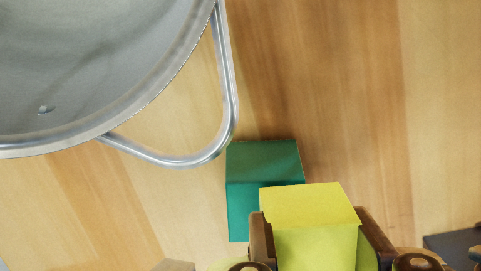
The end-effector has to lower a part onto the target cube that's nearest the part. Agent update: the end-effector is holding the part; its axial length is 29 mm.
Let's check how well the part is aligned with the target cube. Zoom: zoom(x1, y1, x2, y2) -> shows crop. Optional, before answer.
zoom(180, 21, 430, 271)
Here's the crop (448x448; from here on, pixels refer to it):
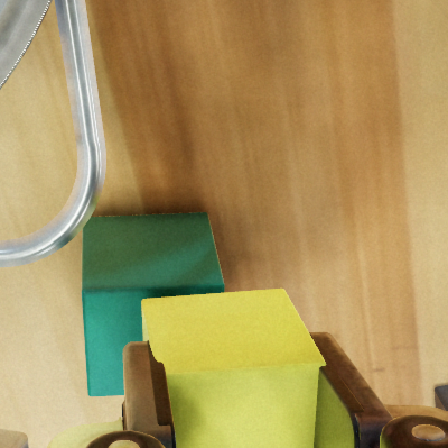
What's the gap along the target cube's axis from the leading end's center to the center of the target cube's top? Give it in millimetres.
5.0 mm
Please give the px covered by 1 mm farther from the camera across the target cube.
3.7
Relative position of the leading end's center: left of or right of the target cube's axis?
Right
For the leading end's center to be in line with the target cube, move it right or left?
Left
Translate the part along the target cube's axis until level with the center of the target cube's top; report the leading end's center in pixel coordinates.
(210, 339)
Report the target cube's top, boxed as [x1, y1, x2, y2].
[80, 284, 226, 398]
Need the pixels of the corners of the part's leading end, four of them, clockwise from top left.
(140, 297), (284, 286), (282, 409), (146, 419)
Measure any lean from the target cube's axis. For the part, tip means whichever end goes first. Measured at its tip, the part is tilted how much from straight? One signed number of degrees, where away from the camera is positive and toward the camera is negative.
+10°
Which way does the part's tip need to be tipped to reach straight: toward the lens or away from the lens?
Toward the lens, by 10°.
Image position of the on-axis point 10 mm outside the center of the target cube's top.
(157, 376)
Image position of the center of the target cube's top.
(153, 344)
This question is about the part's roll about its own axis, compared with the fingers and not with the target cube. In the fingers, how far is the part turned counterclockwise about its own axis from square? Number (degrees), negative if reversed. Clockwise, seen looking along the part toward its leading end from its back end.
1
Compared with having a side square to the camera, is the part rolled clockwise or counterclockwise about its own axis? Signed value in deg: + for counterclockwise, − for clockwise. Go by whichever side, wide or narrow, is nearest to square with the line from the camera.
-16
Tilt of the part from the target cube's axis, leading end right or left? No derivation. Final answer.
Left
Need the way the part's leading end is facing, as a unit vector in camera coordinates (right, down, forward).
[-0.06, -0.35, 0.93]
